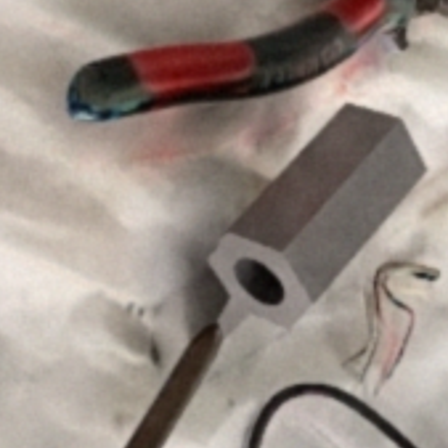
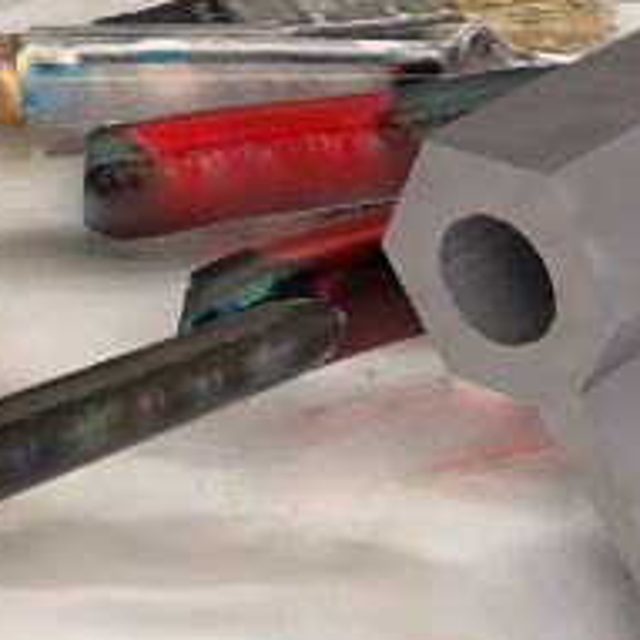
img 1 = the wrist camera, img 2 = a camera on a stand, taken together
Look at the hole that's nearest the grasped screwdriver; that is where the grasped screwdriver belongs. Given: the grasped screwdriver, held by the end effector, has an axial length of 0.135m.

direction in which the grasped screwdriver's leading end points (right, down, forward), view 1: [0.48, -0.72, 0.49]
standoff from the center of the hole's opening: 16 mm
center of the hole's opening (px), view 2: (496, 281)
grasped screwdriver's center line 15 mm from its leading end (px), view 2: (194, 374)
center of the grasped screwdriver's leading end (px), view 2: (339, 319)
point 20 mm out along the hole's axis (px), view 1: (201, 346)
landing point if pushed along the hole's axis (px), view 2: (473, 241)
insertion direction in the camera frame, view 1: [0.62, -0.69, 0.37]
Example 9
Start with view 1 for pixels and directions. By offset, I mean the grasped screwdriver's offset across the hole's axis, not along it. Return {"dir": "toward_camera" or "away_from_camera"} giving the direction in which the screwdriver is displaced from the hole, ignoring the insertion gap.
{"dir": "toward_camera"}
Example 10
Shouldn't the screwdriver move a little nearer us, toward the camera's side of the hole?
No
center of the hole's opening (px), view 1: (258, 281)
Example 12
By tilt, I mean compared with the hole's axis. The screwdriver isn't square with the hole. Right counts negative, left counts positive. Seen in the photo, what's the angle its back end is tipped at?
-7.3°
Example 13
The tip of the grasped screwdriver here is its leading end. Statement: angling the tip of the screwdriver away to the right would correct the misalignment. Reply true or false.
true
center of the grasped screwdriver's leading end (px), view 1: (218, 324)
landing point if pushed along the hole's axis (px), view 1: (264, 272)
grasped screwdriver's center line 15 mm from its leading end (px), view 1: (184, 377)
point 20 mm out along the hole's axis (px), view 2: (328, 385)
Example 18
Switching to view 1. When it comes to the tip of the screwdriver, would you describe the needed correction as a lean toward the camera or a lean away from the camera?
Toward
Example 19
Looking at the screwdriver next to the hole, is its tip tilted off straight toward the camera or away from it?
Its tip is tilted off away from the camera.
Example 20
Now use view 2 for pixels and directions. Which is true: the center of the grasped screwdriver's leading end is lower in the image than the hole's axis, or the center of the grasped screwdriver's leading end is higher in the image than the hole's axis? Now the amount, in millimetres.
4 mm higher
